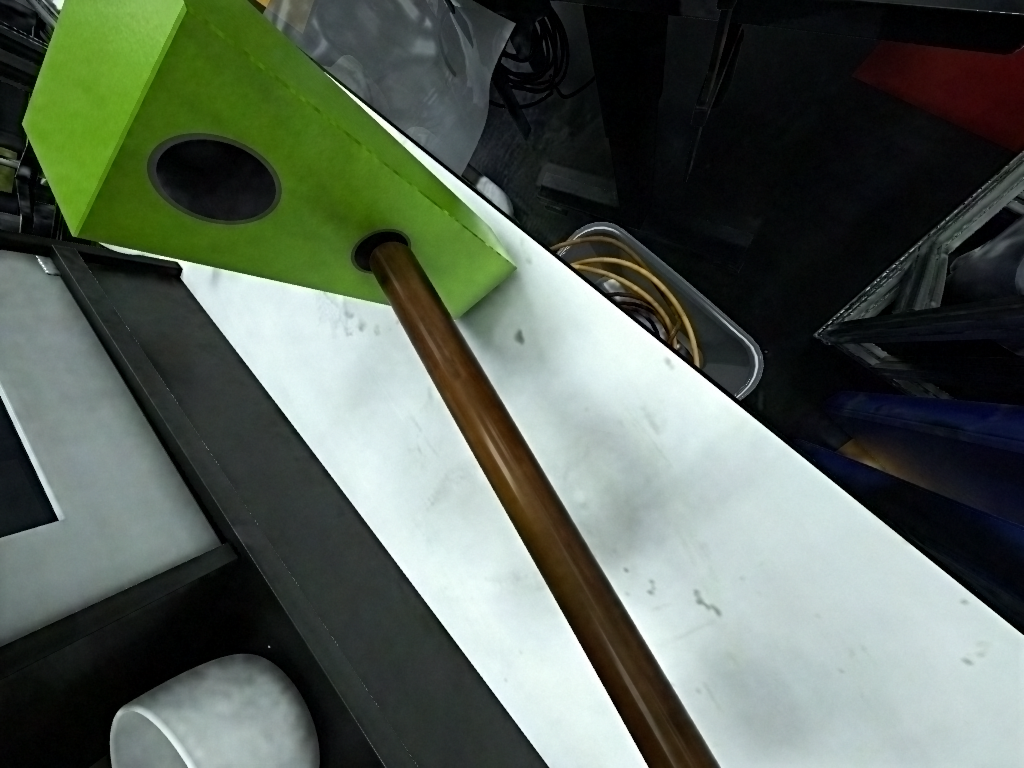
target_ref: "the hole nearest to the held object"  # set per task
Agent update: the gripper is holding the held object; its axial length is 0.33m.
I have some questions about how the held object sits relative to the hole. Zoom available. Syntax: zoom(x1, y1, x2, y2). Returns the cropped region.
zoom(300, 170, 530, 400)
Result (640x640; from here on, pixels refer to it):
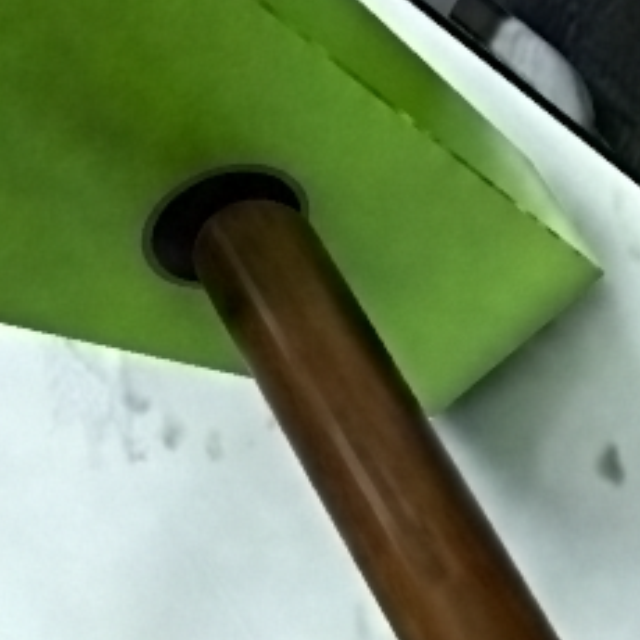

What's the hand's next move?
Tilt the held object's back end 13 degrees further from the camera, pivoting on its leading end. Move the held object 1.5 mm to the left. Then push it straight in.

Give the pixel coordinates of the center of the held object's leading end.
x=251, y=244

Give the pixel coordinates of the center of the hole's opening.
x=229, y=230

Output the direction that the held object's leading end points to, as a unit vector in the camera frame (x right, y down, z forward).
[-0.51, -0.79, 0.35]

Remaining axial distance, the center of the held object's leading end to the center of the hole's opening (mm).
3.3 mm

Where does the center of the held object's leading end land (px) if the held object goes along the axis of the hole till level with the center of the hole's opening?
x=240, y=225

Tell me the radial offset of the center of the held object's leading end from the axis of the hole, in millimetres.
1.5 mm

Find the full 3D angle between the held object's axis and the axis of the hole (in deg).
13 degrees
